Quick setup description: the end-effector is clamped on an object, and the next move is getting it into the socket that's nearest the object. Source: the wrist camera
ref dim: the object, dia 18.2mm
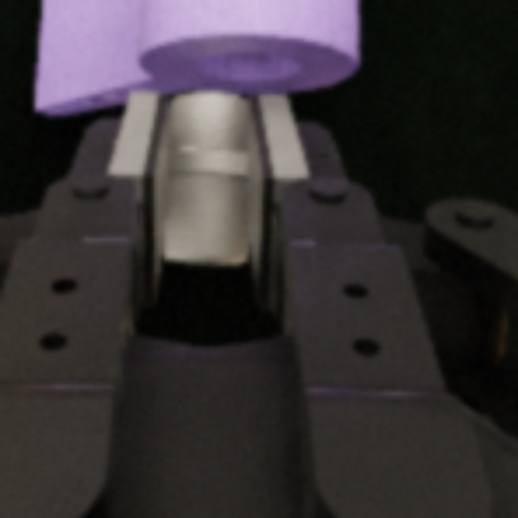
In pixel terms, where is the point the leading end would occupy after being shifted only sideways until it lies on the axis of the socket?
(246, 99)
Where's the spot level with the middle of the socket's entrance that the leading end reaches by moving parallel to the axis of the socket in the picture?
(211, 69)
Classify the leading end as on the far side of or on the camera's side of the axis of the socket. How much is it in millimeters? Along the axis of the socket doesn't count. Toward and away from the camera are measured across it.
Hard to tell from this view: probably between 7.0 mm to the camera's side and 4.0 mm to the far side. I'd look again from closer, or from another side.
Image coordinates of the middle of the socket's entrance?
(247, 67)
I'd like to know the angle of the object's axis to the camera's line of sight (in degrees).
76
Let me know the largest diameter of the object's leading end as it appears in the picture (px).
81
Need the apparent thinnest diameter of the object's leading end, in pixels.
20
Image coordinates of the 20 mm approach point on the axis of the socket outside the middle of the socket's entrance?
(245, 173)
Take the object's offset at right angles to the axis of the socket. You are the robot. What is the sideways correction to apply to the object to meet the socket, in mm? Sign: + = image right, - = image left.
+6.7 mm
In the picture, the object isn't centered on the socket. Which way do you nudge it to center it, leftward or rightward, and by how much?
Rightward, 6.7 mm
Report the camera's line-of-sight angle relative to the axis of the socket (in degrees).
74
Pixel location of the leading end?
(210, 101)
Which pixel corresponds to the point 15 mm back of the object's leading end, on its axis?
(208, 179)
